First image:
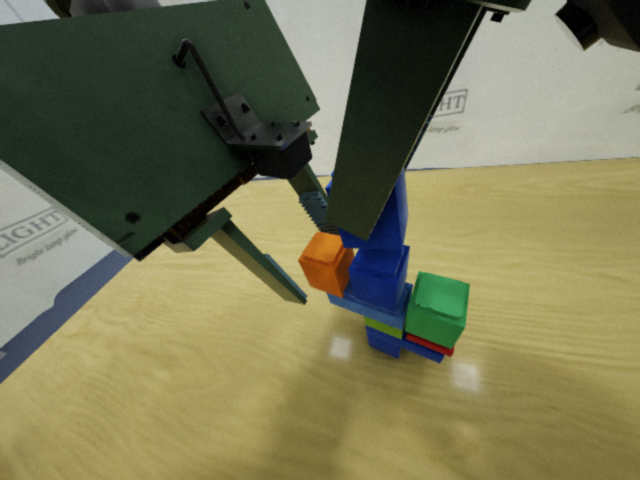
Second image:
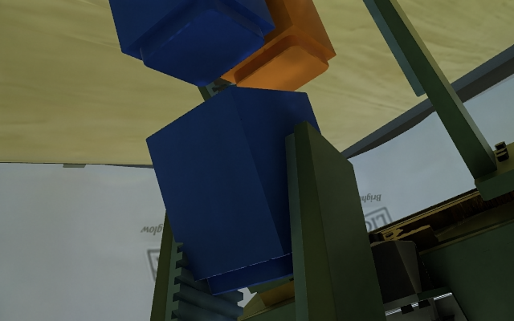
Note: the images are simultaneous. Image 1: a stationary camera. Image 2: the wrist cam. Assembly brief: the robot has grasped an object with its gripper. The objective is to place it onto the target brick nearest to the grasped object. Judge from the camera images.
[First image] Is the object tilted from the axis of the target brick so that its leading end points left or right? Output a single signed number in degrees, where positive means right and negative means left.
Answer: 6.4
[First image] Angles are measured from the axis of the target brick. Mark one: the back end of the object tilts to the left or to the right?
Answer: left
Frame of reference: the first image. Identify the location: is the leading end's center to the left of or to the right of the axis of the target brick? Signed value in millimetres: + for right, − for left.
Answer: -0.5
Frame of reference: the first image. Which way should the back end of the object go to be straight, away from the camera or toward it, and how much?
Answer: Toward the camera, 8.4 degrees.
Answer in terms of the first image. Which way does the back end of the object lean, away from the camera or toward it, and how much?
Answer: Away from the camera, 8.4 degrees.
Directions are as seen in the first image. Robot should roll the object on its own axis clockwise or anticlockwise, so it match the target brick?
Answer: clockwise
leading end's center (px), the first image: [377, 231]
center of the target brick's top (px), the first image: [379, 253]
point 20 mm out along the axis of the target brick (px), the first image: [378, 231]
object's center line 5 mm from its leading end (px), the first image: [375, 224]
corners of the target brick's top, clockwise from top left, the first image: [366, 234], [405, 243], [394, 275], [351, 263]
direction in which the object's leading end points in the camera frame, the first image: [0.30, 0.77, 0.56]
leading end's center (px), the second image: [227, 114]
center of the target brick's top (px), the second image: [206, 53]
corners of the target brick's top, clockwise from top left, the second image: [137, 64], [211, 5], [270, 42], [202, 89]
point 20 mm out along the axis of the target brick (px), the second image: [226, 114]
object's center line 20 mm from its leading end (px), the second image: [250, 185]
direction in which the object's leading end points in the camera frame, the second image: [-0.31, -0.94, 0.16]
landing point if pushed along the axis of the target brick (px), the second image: [207, 53]
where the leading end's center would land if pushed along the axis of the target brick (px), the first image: [378, 252]
